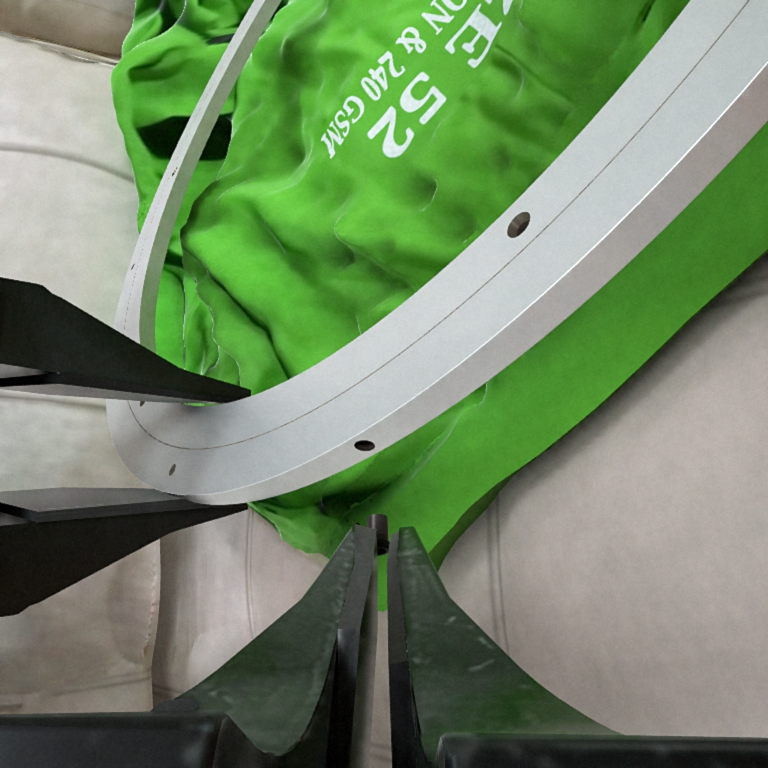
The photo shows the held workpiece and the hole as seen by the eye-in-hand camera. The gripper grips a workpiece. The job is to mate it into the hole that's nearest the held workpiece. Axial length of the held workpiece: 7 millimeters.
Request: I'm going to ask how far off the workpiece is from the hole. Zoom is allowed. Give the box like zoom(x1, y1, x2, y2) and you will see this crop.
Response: zoom(310, 390, 510, 590)
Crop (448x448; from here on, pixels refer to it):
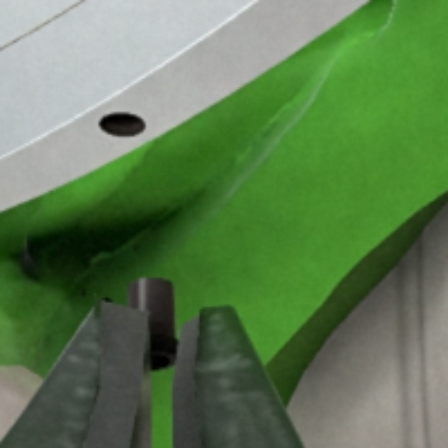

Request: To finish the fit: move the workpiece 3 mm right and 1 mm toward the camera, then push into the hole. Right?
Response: No. That move goes the wrong way. Tilt the workpiece's rear end 5° left, pivoting on its leading end. Shift the workpiece 3 mm left and 1 mm toward the camera. Then guide it straight in.

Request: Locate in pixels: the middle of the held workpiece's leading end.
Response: (150, 288)

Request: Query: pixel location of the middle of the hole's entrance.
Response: (122, 124)

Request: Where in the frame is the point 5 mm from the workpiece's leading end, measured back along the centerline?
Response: (152, 339)

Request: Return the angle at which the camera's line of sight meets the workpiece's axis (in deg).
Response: 64°

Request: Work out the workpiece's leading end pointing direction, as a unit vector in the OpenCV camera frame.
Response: [-0.04, -0.81, 0.59]

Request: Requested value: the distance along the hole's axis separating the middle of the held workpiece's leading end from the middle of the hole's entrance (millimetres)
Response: 16 mm

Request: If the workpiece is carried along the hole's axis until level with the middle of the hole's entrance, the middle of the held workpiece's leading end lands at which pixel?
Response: (158, 134)

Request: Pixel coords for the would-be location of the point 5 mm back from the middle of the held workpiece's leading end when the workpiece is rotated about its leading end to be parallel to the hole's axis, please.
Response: (148, 339)
